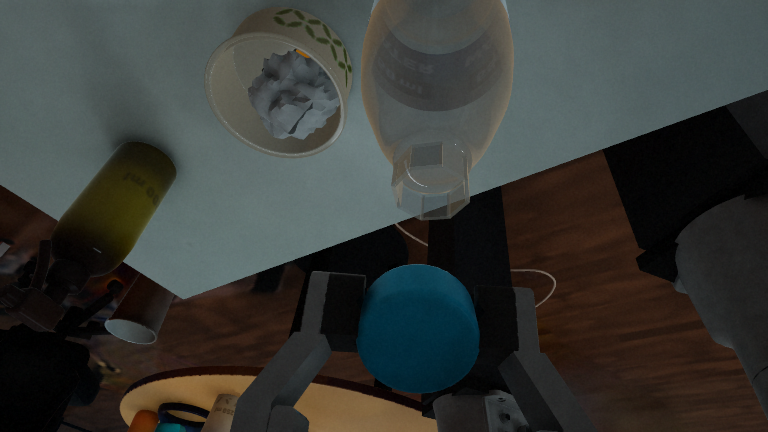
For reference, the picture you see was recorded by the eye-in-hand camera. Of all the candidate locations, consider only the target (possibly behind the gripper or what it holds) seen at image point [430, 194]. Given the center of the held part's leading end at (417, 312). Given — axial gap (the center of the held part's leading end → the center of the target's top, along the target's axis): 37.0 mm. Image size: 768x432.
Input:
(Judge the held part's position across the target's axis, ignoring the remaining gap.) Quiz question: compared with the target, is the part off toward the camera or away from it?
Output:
Away from it

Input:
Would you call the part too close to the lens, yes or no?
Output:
No

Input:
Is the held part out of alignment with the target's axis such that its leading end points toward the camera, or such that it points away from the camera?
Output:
away

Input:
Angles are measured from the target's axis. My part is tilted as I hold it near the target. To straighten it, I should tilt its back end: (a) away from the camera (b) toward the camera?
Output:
a

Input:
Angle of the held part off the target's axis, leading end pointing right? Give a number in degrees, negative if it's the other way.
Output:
-2.4

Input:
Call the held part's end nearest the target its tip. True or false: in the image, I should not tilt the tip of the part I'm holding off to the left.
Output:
True

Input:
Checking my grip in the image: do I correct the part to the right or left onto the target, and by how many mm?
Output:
Right, 2.1 mm

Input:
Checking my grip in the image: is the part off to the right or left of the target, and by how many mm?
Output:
Left, 2.1 mm

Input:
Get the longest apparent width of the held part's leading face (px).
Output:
112 px

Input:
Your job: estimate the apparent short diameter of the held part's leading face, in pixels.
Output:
95 px

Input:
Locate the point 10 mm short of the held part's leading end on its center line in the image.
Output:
(417, 333)

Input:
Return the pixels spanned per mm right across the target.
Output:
3.2

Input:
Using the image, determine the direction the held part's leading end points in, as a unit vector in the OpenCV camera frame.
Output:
[0.06, -0.35, 0.93]

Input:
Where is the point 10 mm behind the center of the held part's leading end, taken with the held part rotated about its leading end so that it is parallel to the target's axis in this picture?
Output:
(415, 345)

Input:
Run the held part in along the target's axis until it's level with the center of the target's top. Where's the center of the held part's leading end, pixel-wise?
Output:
(422, 215)
